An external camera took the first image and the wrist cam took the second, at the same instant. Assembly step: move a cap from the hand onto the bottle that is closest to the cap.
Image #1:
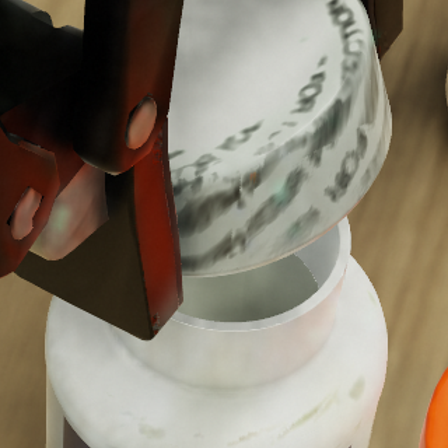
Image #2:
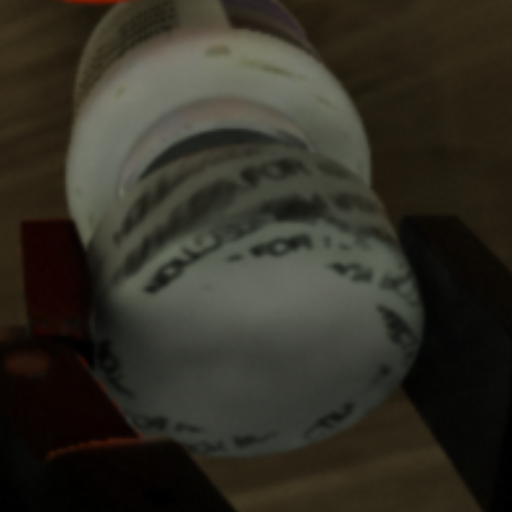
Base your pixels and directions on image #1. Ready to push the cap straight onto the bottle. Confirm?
Not yet. Tilt the cap's tail end 20° right and 5° toward the camera, pivoting on its leading end. Then slide it straight on.
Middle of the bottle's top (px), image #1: (227, 232)
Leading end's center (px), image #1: (236, 167)
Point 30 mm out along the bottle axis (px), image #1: (245, 64)
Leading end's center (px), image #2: (234, 259)
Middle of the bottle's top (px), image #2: (227, 229)
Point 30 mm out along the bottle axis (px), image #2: (249, 316)
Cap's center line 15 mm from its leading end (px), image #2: (255, 341)
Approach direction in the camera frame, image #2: [0.11, -0.33, 0.94]
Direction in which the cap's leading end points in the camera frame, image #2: [0.00, -0.63, 0.78]
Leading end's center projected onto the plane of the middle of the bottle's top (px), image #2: (226, 227)
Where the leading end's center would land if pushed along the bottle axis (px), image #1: (229, 232)
